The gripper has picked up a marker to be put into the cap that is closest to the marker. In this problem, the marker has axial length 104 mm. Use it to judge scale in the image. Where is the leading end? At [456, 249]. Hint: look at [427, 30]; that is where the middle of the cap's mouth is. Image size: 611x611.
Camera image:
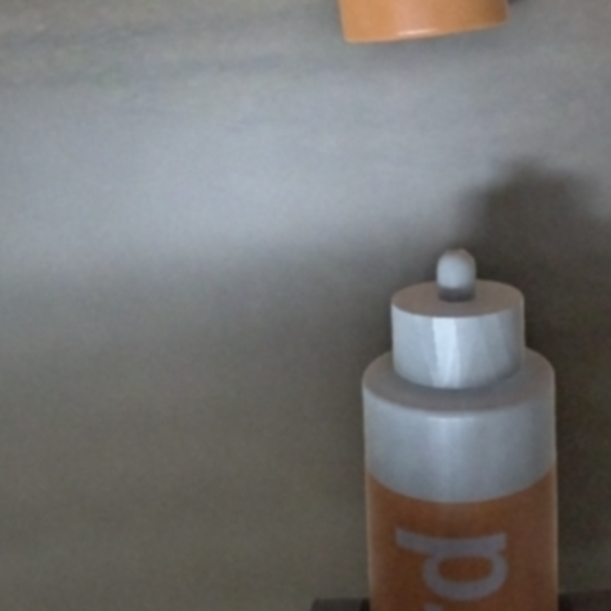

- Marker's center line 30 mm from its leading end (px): [463, 548]
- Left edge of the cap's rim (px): [357, 39]

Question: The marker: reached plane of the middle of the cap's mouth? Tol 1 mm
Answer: No
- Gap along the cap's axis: 20.0 mm
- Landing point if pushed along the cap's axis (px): [429, 37]

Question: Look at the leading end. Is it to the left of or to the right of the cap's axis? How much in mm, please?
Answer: Right, 0.1 mm

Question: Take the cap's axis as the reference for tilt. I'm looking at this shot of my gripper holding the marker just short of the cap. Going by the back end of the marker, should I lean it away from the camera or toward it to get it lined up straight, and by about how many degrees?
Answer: Away from the camera, 7.6°

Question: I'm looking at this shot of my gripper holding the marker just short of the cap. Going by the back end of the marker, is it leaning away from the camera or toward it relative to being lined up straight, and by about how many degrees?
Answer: Toward the camera, 7.6°

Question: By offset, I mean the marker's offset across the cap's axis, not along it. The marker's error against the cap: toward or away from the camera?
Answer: Toward

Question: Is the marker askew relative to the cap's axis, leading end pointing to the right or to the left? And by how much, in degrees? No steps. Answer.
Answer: Right, 5.7°

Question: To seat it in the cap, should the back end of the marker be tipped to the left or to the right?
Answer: right
